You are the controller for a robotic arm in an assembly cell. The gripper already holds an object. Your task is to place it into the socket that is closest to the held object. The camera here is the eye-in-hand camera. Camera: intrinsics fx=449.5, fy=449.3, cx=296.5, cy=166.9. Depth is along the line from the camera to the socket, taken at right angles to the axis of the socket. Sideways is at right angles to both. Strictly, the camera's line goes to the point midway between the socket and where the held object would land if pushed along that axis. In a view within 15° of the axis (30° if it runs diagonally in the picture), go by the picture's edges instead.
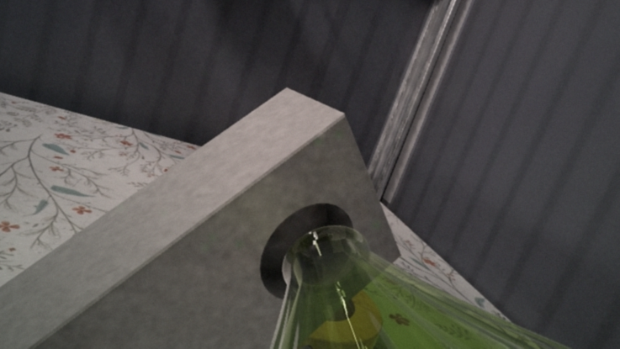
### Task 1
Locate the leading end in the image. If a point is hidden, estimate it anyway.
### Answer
x=325, y=259

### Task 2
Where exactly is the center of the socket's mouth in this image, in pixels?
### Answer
x=309, y=253

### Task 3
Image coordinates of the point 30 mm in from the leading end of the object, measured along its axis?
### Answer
x=355, y=330

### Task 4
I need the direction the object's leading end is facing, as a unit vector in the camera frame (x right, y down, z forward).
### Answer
[-0.23, -0.50, 0.83]

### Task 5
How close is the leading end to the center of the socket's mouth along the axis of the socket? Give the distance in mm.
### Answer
14 mm

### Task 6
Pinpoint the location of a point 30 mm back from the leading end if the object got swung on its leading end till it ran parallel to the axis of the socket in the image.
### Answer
x=383, y=313

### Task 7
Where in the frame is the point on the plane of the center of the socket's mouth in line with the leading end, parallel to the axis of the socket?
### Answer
x=304, y=239

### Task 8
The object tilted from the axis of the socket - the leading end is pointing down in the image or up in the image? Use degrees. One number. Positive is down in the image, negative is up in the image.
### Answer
-18

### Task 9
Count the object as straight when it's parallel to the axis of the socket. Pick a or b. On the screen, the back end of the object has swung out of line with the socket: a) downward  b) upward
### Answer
a

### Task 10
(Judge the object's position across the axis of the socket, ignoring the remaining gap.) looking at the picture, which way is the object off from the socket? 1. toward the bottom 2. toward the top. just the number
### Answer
2

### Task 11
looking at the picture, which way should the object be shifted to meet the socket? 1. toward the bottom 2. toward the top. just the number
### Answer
1

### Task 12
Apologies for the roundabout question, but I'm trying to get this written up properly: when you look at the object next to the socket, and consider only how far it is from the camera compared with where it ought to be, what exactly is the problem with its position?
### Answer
It's too close to the camera

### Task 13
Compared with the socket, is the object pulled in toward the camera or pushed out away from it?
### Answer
Pulled in

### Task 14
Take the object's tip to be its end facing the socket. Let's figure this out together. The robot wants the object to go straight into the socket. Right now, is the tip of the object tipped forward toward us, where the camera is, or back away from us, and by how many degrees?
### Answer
Back away from us, 5 degrees.

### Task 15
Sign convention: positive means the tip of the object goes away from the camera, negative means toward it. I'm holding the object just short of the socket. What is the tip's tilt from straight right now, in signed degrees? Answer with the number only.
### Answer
5
